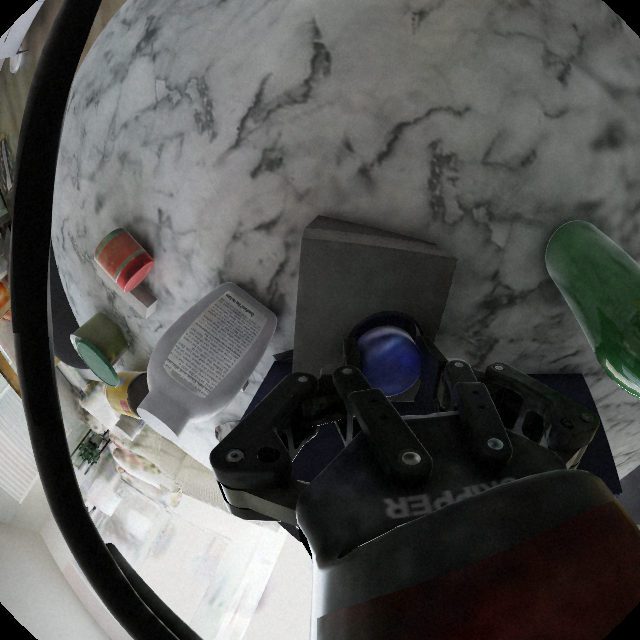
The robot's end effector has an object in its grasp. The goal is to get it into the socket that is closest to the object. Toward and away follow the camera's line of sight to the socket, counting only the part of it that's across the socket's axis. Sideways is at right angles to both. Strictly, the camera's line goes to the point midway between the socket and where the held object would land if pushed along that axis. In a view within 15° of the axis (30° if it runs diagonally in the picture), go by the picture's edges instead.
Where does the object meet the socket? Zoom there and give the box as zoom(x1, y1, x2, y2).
zoom(310, 290, 440, 420)
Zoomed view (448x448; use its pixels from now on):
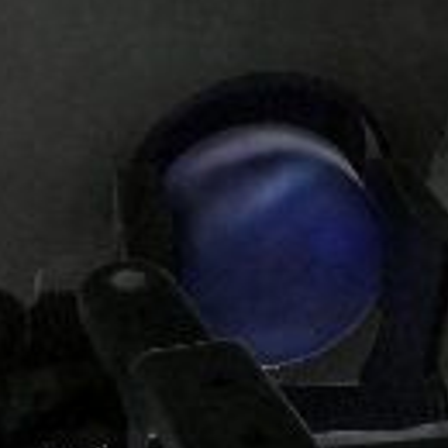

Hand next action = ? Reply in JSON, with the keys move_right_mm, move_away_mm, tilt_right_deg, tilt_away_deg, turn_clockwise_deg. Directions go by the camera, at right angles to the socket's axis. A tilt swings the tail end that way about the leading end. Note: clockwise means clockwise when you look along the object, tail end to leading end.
{"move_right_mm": 2.4, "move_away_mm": -3.1, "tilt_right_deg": -1, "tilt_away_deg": 5, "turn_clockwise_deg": 0}

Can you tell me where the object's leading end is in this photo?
(254, 225)

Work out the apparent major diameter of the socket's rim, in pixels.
256 px

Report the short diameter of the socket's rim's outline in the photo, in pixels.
208 px

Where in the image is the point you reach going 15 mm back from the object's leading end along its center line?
(270, 271)

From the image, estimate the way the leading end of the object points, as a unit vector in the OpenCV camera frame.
[0.02, -0.37, 0.93]

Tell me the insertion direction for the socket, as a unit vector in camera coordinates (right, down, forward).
[0.00, -0.45, 0.89]

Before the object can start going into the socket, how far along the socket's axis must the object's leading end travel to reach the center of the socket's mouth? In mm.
3 mm

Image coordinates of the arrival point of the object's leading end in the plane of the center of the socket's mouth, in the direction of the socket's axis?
(251, 215)

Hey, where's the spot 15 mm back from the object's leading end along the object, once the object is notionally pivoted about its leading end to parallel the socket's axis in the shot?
(271, 277)

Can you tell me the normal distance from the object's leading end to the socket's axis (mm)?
4 mm
